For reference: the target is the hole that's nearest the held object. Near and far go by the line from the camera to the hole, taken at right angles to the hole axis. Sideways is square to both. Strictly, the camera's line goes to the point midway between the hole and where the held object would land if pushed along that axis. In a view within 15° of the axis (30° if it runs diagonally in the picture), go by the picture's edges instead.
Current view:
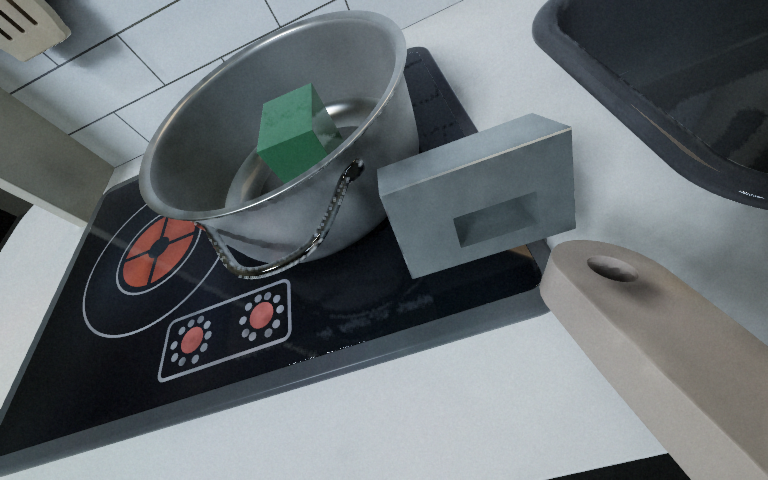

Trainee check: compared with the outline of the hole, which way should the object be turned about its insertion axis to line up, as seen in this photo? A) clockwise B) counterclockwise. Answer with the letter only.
B
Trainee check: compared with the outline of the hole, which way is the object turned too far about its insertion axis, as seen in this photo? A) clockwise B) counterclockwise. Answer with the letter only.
A
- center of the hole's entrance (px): (496, 220)
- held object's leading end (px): (572, 255)
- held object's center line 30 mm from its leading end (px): (712, 393)
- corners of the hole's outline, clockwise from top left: (452, 218), (536, 190), (540, 223), (460, 248)
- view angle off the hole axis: 35°
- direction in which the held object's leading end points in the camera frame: [-0.06, -0.51, 0.86]
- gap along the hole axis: 0.0173 m
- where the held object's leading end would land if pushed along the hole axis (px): (534, 217)
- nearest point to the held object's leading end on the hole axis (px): (526, 259)
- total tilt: 1°
